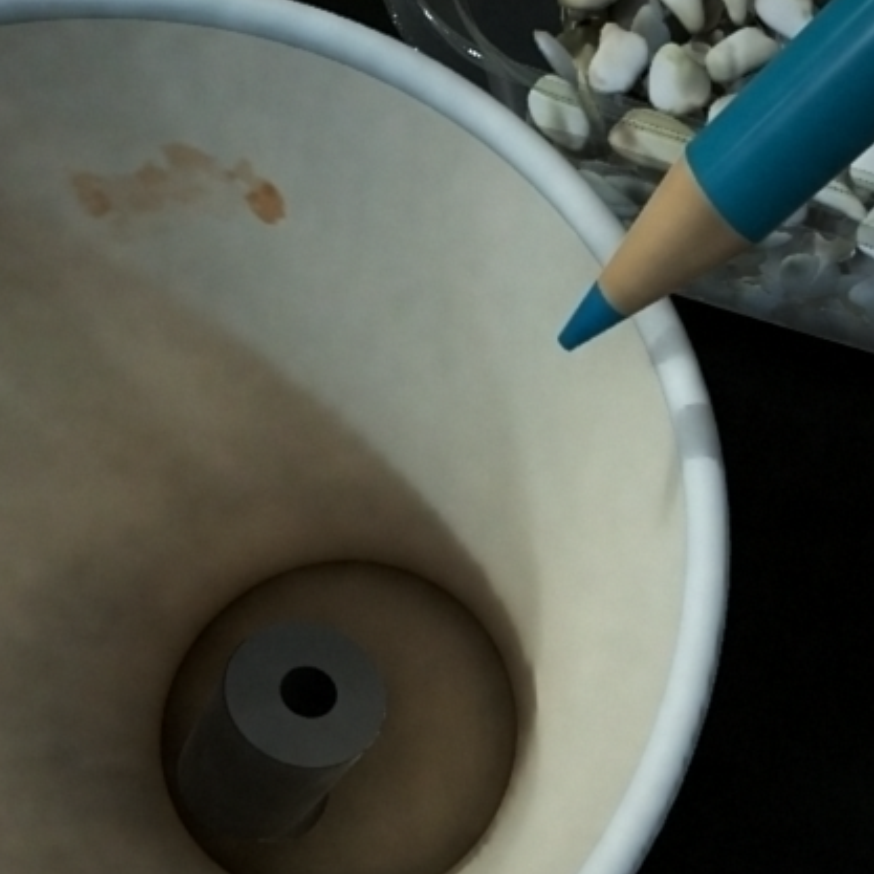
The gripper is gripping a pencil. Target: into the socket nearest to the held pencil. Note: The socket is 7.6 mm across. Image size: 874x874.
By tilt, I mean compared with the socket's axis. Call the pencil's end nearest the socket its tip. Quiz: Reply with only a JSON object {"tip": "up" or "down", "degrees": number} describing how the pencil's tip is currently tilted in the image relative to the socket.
{"tip": "down", "degrees": 4}

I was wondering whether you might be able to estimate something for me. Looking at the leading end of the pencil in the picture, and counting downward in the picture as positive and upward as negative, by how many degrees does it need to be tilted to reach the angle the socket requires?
-4°

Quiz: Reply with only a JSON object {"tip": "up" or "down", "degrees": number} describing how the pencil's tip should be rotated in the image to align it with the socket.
{"tip": "up", "degrees": 4}

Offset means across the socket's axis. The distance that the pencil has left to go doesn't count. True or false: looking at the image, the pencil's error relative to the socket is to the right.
False

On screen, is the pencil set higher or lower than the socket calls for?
lower

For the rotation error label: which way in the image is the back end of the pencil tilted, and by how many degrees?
Right, 13°

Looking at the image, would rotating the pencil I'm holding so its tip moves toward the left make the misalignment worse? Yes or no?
Yes
